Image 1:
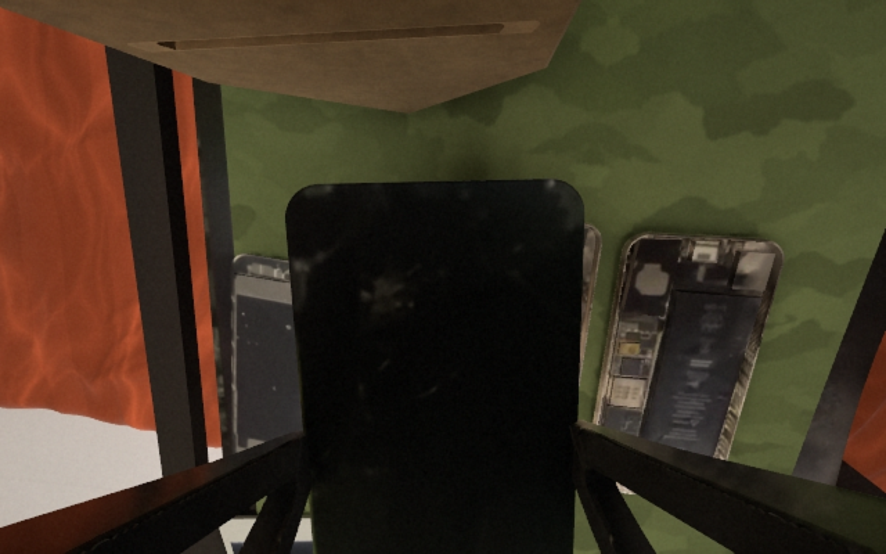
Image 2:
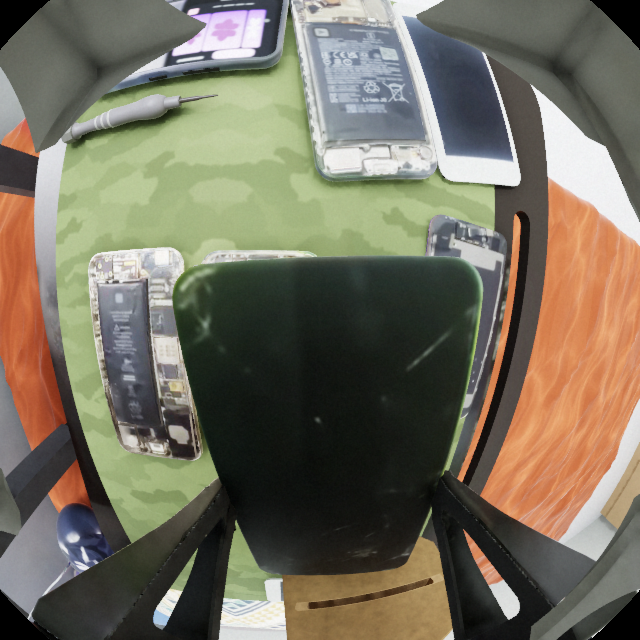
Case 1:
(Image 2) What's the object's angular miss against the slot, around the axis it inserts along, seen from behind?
7 degrees clockwise
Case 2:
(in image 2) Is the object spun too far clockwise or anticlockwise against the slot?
clockwise
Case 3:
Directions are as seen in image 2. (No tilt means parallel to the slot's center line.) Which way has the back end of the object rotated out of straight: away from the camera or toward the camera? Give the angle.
Toward the camera, 6°
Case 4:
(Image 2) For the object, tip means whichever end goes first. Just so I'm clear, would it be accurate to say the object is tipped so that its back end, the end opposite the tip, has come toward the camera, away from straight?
Yes
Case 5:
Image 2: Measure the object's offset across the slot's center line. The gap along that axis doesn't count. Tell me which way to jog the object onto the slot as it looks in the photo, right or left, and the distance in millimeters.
Right, 23.5 millimeters
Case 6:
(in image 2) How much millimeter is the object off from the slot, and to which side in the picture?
23.5 mm to the left
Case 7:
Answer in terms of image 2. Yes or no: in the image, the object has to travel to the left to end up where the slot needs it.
No
